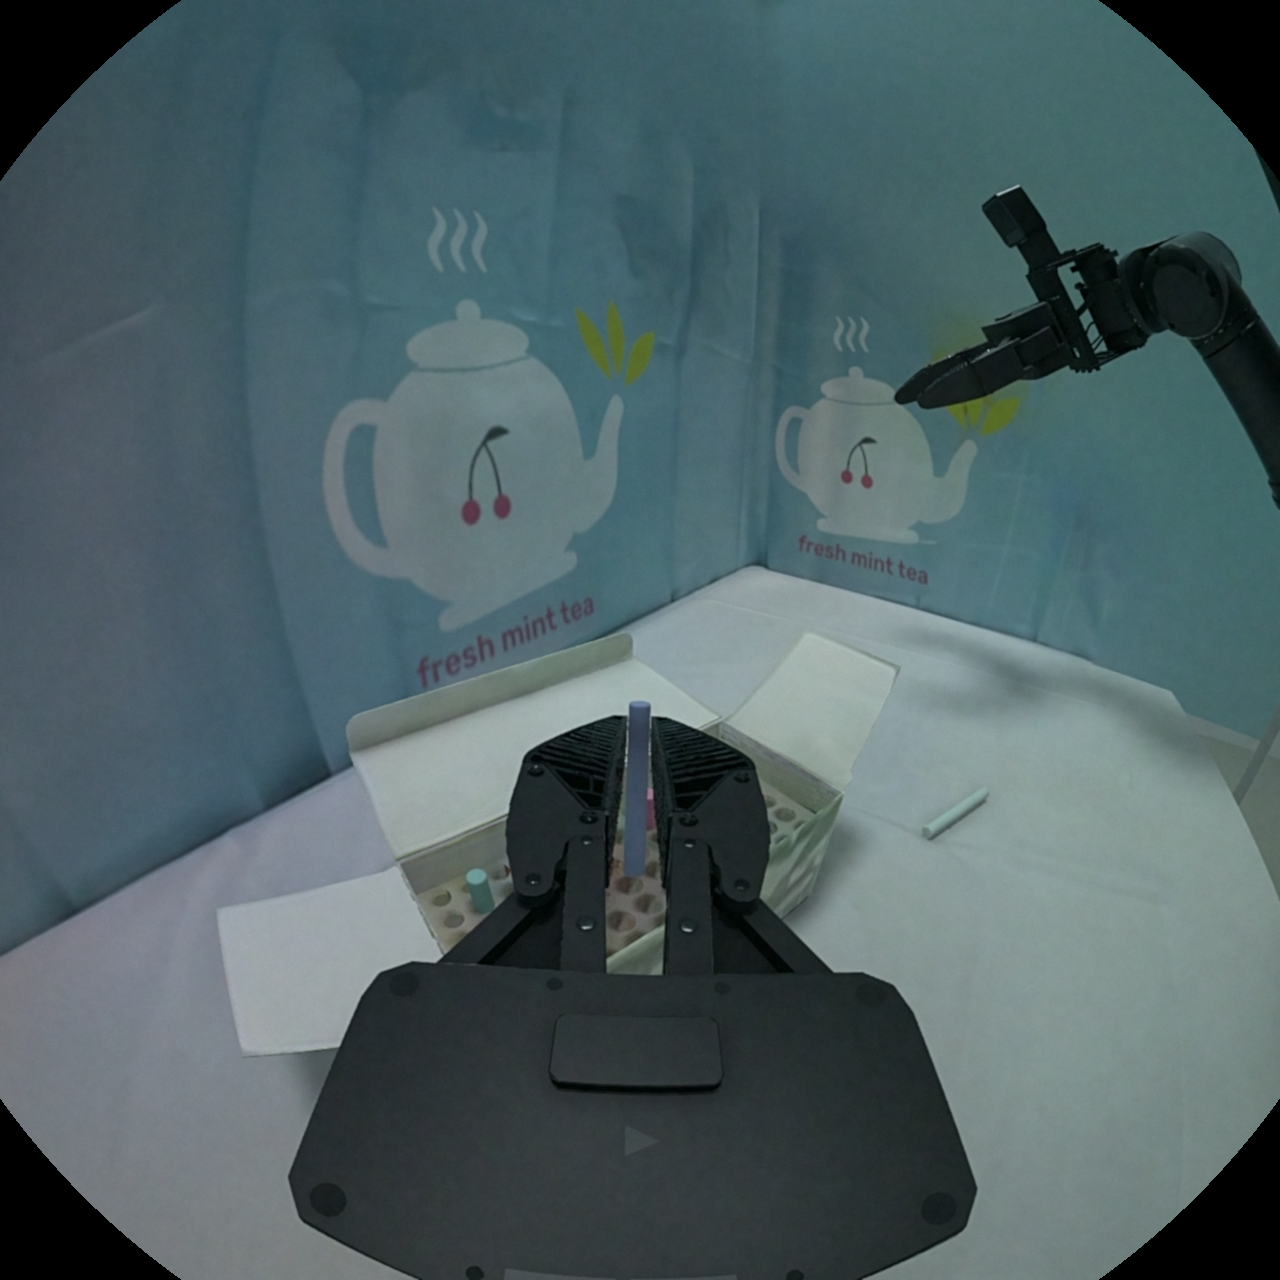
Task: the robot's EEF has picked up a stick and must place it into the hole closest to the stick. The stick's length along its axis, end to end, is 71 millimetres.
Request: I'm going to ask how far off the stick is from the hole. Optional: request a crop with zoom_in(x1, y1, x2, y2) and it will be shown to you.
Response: zoom_in(580, 810, 680, 910)
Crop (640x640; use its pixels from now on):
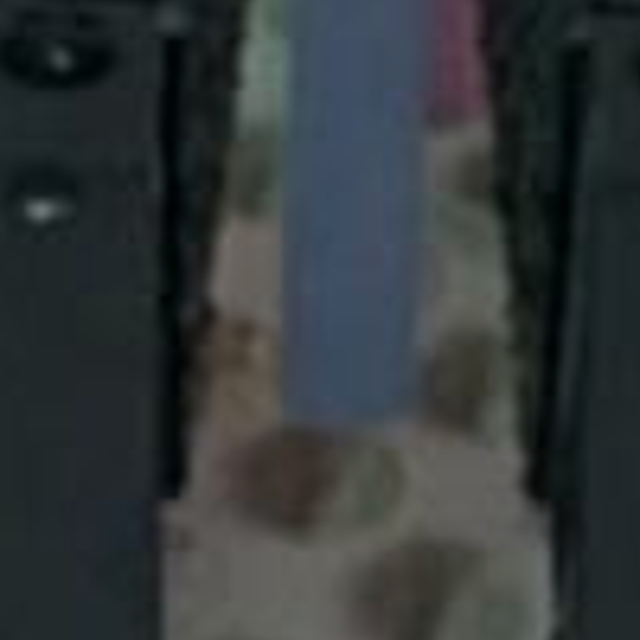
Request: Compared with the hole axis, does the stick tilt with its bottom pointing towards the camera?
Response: Yes
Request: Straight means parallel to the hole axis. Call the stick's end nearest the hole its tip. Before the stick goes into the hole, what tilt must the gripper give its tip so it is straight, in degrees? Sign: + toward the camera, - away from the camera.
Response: -17.0°
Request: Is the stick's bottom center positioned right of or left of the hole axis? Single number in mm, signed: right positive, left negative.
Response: 0.3
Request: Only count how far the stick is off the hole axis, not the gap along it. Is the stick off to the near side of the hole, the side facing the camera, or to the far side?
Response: far
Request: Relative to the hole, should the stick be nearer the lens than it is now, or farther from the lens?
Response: Nearer
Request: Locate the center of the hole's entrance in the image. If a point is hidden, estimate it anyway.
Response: (338,483)
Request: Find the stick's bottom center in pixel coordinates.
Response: (344,394)
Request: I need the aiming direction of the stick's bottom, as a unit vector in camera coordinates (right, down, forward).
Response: [-0.03, 0.99, 0.14]
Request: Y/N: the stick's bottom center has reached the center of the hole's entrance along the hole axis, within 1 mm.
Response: No
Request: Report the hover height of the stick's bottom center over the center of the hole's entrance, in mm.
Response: 4.5
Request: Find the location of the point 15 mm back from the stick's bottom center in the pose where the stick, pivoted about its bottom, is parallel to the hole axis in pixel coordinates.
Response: (348,235)
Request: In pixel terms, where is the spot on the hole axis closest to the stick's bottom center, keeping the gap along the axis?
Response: (339,439)
